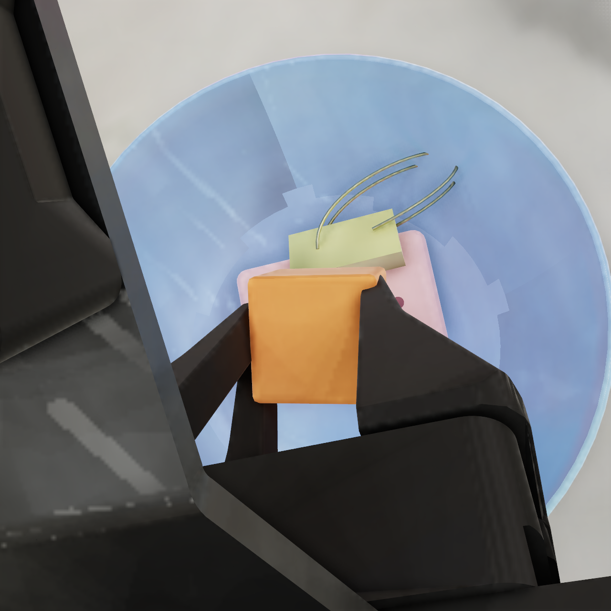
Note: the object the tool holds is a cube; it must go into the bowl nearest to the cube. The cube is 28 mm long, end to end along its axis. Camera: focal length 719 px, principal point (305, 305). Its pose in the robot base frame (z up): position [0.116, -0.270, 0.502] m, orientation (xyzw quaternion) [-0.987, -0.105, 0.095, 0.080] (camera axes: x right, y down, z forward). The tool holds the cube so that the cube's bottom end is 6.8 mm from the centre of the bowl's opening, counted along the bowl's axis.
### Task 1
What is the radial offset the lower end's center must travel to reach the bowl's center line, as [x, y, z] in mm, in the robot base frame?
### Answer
[-6.2, 1.6, 0.0]
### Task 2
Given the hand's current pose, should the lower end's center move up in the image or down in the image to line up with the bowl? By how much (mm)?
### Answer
2.9 mm up
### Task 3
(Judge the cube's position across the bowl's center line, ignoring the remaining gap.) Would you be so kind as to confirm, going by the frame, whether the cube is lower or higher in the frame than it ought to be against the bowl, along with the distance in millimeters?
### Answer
Lower, 2.9 mm
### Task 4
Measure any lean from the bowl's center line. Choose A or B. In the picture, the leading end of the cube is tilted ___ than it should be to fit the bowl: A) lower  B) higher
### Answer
B
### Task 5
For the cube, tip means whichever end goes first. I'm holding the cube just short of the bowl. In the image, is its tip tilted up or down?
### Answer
Up
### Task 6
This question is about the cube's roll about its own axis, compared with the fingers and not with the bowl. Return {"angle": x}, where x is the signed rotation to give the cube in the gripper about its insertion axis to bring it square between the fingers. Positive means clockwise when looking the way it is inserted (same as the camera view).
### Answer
{"angle": -12}
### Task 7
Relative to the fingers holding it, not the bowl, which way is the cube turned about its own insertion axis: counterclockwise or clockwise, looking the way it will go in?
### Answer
Clockwise
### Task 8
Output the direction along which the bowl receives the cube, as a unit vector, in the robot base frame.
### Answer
[0.00, 0.00, -1.00]
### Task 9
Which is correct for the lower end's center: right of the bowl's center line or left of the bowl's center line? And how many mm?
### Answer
5.7 mm right
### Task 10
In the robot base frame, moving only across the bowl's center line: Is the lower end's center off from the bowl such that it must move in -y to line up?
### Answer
No
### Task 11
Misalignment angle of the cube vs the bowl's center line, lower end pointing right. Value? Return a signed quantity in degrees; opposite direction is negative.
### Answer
2
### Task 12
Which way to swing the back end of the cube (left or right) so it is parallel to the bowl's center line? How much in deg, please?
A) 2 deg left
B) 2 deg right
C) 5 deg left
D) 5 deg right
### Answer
B
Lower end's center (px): (331, 323)
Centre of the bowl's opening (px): (313, 316)
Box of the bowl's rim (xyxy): [56, 59, 607, 609]
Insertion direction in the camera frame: [0.17, 0.18, 0.97]
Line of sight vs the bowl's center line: 13 deg
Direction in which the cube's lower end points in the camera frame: [0.19, -0.11, 0.97]
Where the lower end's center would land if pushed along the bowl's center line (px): (335, 327)
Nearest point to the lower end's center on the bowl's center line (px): (309, 312)
